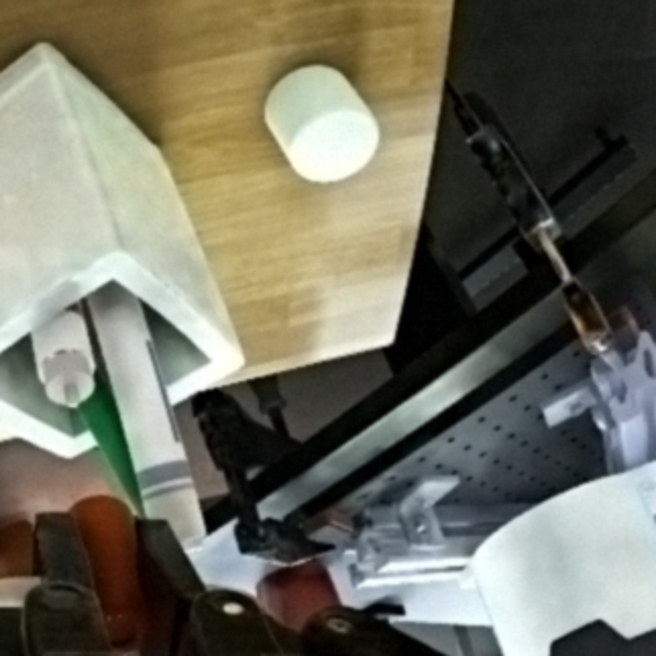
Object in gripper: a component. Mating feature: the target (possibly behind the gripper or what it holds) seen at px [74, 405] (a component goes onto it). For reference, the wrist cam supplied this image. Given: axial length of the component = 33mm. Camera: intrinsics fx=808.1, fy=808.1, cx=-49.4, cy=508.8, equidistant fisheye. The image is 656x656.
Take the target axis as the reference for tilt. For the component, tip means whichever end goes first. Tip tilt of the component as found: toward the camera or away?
As found, the tip is tilted 26° away from the camera.
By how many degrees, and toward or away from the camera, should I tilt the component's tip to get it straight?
26 degrees, toward the camera.
